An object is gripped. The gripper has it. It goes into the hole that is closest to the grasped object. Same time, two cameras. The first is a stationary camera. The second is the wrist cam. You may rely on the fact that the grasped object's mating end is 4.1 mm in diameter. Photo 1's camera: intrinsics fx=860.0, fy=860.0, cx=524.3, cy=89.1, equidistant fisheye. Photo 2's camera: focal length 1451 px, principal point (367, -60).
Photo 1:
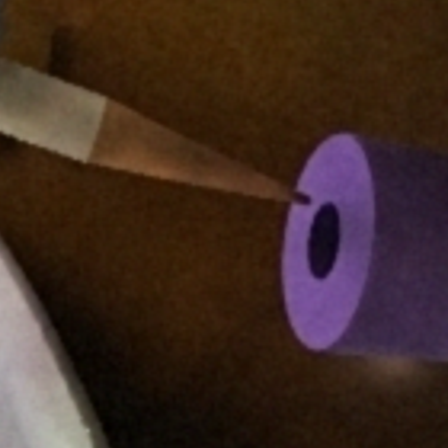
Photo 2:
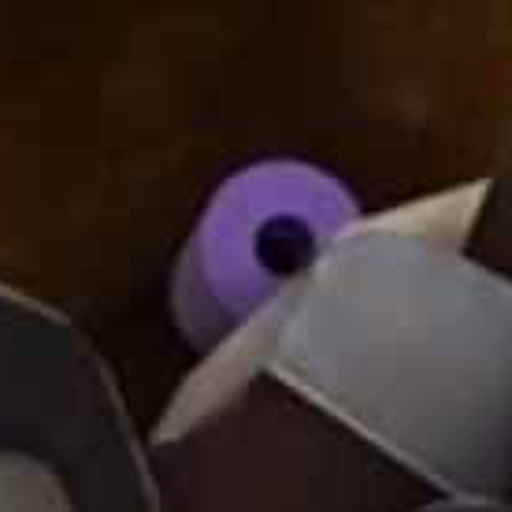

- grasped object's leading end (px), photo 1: (309, 201)
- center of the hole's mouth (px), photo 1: (323, 240)
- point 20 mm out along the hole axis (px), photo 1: (112, 205)
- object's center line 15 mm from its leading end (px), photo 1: (157, 150)
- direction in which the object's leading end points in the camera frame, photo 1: [0.78, 0.34, 0.53]
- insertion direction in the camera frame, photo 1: [0.79, 0.21, 0.57]
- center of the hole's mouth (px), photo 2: (284, 244)
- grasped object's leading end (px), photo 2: (306, 263)
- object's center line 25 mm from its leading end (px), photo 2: (369, 247)
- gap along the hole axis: 2 mm
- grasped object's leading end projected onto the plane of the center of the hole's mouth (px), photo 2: (303, 265)
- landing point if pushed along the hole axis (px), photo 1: (327, 204)
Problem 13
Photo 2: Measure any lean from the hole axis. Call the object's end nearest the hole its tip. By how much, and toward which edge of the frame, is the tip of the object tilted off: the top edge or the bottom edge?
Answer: 5° toward the top edge
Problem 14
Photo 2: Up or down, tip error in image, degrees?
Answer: Up 5°
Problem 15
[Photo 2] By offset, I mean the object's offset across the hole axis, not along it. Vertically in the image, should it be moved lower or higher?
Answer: Higher
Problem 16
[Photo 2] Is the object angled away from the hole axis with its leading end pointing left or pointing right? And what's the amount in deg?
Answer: 6° left
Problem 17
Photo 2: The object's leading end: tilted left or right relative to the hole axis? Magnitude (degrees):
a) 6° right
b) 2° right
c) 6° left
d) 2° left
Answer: c
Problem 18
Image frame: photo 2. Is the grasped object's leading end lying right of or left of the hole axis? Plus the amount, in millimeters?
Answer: 2 mm right
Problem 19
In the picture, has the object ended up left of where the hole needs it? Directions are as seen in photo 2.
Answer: No
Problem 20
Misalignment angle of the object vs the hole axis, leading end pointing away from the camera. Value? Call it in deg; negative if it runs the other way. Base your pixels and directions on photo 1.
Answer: -1
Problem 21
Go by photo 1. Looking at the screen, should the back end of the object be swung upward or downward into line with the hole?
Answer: downward
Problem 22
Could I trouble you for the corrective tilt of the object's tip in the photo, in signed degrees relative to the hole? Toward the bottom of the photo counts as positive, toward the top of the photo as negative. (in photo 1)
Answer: -7°
